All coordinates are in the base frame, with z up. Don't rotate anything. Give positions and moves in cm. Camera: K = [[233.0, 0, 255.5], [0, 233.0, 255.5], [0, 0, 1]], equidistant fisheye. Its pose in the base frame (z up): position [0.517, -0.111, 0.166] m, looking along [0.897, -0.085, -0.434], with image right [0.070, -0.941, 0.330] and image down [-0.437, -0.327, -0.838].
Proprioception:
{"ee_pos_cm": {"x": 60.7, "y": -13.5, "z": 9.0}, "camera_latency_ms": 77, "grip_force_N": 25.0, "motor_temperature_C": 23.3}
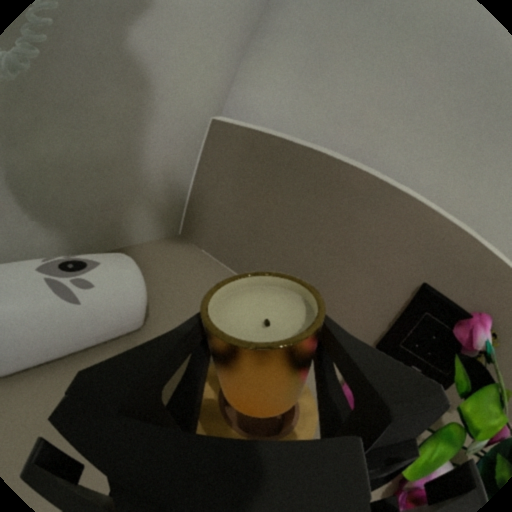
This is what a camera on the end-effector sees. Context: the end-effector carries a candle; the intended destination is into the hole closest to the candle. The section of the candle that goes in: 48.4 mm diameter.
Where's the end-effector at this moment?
{"x": 60.7, "y": -13.5, "z": 9.0}
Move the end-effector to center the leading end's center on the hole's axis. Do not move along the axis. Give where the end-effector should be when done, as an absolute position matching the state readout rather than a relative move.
{"x": 60.8, "y": -14.3, "z": 9.0}
